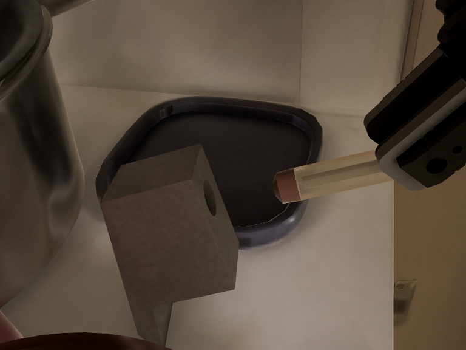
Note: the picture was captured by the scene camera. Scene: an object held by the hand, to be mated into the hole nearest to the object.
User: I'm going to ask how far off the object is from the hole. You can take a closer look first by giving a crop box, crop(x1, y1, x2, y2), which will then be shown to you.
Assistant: crop(190, 30, 460, 300)
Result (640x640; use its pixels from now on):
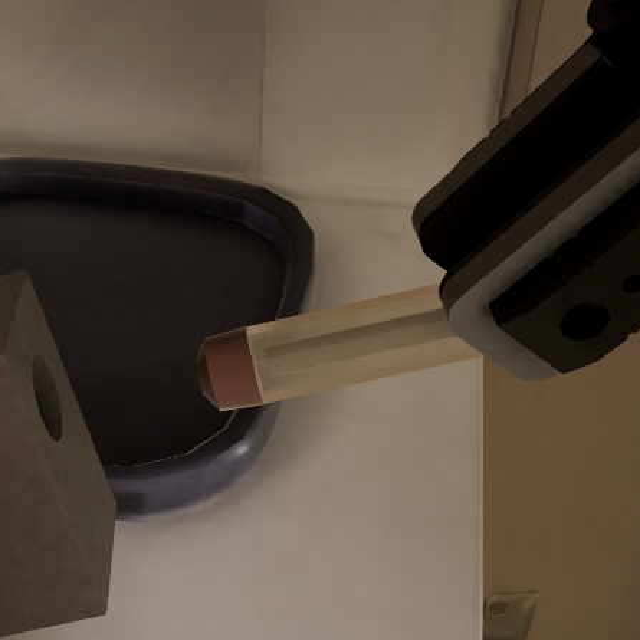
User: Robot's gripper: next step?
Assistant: Shift the object 2.8 mm up in the image and 1.5 mm toward the camera. Then push it straight in.
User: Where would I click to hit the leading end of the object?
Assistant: (200, 377)
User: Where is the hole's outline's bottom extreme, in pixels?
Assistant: (58, 441)
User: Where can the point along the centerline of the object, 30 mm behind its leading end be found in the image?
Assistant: (387, 335)
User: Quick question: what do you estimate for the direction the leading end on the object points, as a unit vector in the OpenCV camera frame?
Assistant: [-0.96, 0.22, 0.17]
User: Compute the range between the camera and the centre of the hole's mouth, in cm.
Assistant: 19.9 cm
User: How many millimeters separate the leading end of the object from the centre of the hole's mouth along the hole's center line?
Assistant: 25.0 mm
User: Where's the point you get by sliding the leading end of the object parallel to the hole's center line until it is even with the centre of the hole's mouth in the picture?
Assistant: (53, 414)
